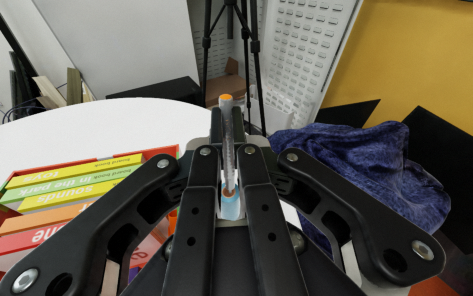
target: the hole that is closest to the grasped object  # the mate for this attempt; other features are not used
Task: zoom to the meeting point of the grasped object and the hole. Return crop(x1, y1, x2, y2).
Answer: crop(180, 150, 280, 250)
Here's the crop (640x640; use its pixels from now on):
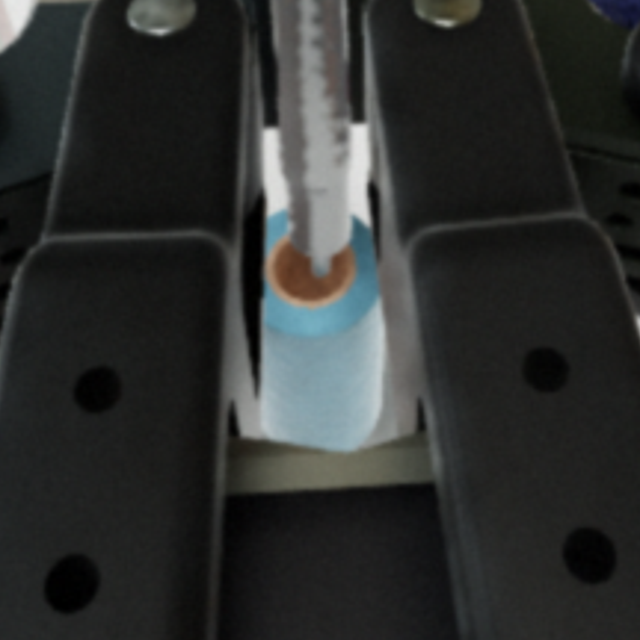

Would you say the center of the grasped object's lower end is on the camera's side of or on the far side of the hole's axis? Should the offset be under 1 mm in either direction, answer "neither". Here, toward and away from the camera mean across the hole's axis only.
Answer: Camera's side

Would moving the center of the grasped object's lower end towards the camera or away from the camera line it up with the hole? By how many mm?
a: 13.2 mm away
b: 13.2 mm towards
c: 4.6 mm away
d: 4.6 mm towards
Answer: c

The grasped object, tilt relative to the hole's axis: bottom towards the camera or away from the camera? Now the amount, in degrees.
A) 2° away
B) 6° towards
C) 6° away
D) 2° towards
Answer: B

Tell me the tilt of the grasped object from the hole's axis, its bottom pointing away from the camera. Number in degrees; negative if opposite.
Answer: -6

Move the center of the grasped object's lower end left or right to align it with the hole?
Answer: Left

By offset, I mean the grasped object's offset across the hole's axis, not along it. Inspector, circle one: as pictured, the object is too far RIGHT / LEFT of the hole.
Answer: Right
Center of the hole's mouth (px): (311, 266)
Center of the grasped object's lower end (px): (321, 273)
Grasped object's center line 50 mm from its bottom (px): (310, 38)
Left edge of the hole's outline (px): (273, 269)
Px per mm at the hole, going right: 6.2
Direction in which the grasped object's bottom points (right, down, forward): [0.00, 0.76, 0.65]
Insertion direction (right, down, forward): [0.00, 0.69, 0.72]
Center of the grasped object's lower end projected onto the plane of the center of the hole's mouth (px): (322, 291)
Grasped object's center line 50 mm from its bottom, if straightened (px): (311, 67)
